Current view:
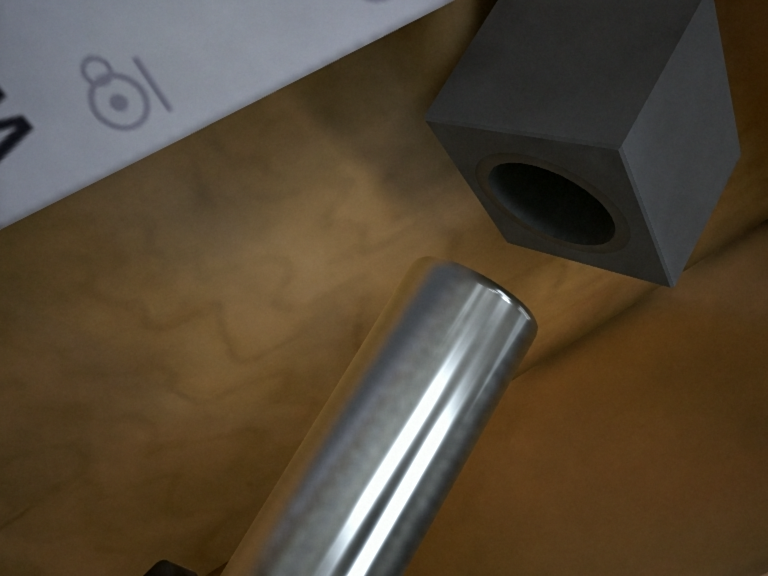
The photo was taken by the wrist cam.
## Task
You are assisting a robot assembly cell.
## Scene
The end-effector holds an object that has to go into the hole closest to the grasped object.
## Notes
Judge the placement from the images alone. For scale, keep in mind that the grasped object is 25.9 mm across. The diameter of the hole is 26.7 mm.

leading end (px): (477, 291)
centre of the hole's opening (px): (549, 206)
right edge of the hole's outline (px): (611, 239)
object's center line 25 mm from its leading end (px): (408, 410)
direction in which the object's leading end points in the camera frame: [0.52, -0.83, 0.20]
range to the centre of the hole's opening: 14.1 cm
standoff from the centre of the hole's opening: 23 mm
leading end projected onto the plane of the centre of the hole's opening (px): (536, 189)
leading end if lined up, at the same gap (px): (492, 306)

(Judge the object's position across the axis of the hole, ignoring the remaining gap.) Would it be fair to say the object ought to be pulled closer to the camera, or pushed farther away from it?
pushed

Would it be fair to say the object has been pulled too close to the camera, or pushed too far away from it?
pulled

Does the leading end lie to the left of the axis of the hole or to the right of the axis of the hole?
left

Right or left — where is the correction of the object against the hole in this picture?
Right
